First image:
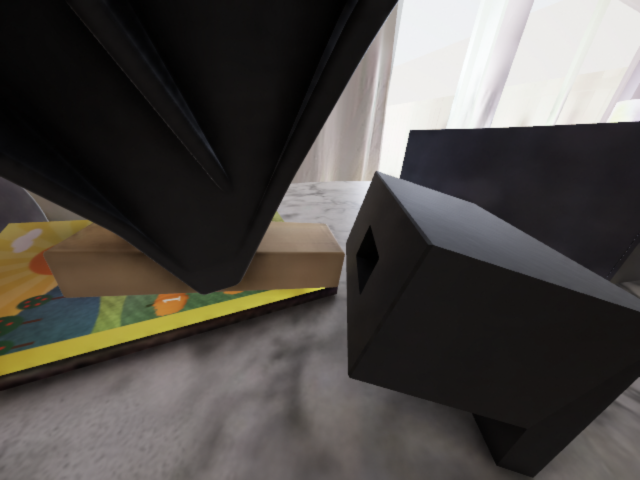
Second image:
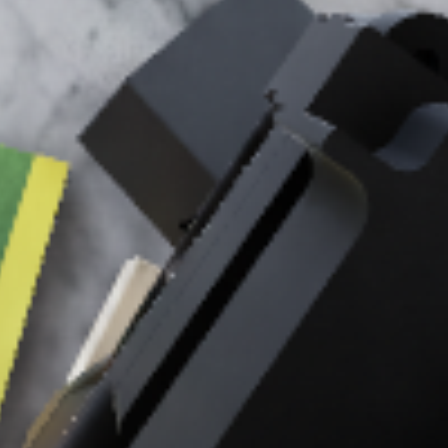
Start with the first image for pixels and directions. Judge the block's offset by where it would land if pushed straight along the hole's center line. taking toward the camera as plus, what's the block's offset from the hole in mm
-5.6 mm
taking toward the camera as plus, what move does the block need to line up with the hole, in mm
+5.6 mm
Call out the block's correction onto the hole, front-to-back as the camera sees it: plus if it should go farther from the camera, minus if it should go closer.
-5.6 mm
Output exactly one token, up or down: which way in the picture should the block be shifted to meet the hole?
up
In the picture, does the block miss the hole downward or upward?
It misses downward in the picture.
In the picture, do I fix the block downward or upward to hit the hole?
Fix it upward in the picture.
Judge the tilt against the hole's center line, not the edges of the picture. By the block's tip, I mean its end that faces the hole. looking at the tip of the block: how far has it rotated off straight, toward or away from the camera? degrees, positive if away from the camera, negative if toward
+13°
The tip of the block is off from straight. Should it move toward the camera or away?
toward
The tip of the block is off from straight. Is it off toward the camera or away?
away
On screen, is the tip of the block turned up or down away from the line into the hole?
up
